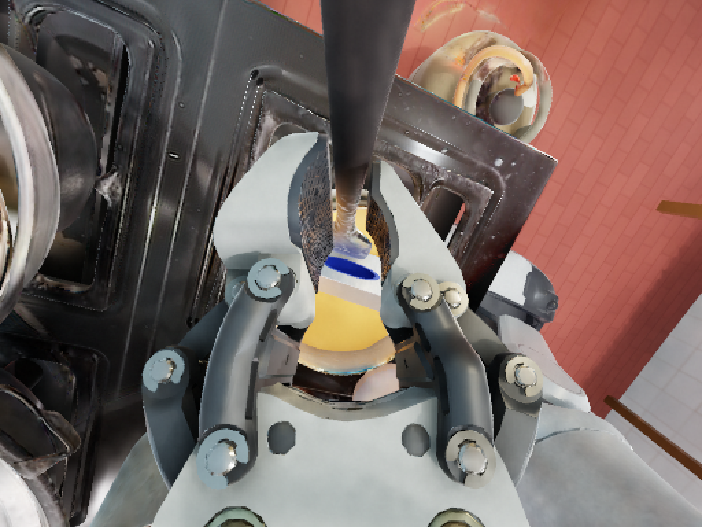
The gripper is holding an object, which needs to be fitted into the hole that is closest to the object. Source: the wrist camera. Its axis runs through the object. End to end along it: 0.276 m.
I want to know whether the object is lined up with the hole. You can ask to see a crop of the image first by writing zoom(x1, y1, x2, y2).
zoom(270, 100, 500, 330)
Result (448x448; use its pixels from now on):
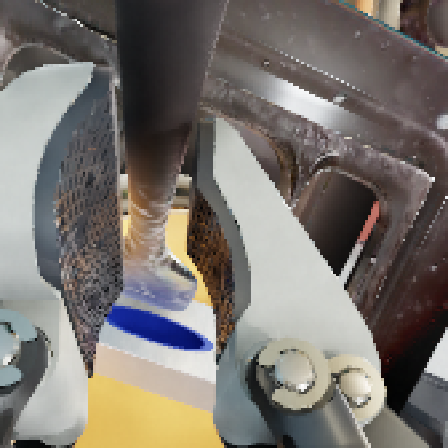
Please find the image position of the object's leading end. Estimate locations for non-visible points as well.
[140, 301]
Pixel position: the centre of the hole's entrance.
[154, 328]
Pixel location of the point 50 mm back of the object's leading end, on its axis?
[144, 267]
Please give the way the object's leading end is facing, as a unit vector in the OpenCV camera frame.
[-0.05, 0.20, 0.98]
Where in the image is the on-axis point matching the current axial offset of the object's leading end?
[154, 326]
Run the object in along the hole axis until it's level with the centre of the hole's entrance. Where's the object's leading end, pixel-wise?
[140, 302]
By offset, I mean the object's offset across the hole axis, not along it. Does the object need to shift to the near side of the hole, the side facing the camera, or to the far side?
near
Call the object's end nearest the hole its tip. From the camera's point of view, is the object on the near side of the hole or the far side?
The far side.
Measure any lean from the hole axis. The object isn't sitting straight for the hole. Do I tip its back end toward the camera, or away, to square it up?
Away
